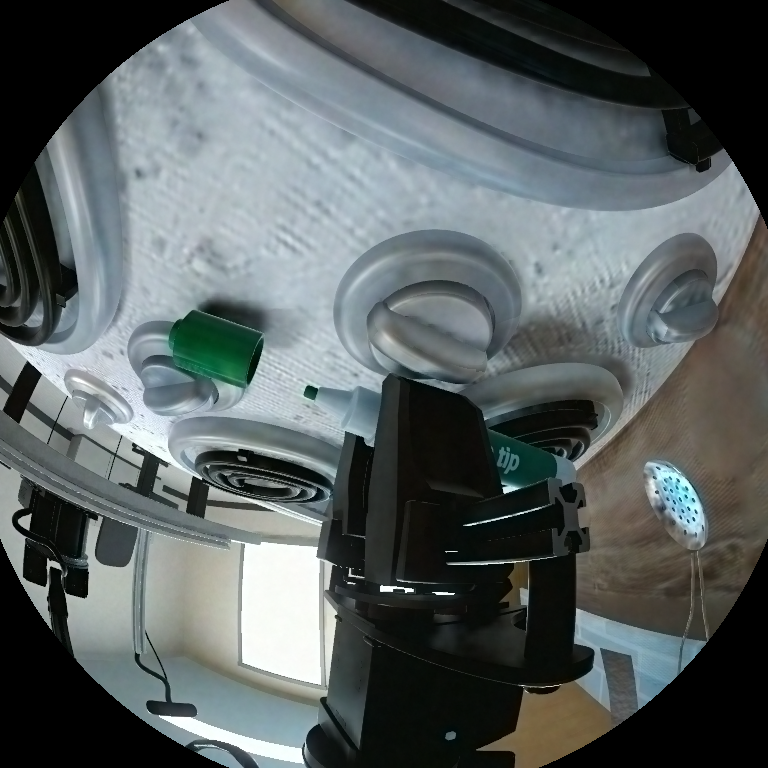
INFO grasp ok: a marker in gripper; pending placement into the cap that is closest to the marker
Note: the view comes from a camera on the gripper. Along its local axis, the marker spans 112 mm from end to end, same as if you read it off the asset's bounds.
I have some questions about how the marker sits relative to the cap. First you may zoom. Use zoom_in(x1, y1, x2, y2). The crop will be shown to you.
zoom_in(220, 280, 410, 470)
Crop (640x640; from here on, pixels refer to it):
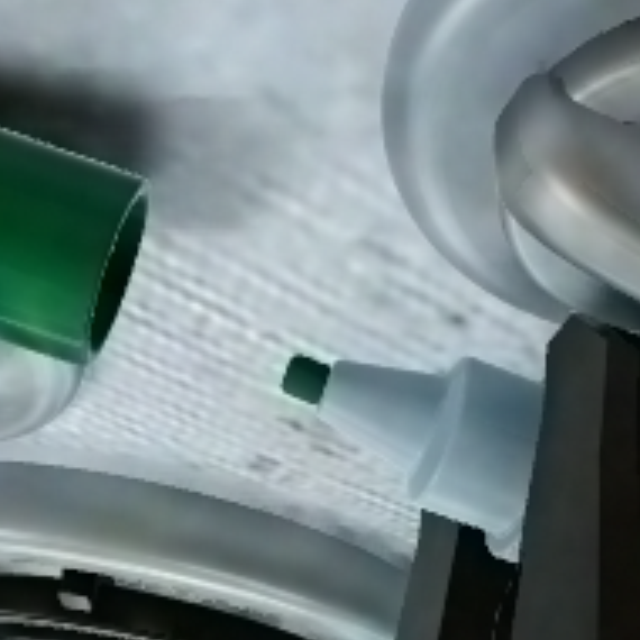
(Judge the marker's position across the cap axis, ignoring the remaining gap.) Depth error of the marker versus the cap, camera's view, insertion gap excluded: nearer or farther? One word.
nearer
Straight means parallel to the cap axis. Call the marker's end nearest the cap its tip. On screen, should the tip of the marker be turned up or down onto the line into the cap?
down
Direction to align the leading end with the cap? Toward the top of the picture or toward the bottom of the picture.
Up
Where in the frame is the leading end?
(285, 371)
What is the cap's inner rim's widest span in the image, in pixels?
165
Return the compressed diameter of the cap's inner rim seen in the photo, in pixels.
25
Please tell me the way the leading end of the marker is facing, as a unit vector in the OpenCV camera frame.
[-0.90, -0.36, -0.25]
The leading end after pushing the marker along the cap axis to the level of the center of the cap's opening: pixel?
(100, 310)
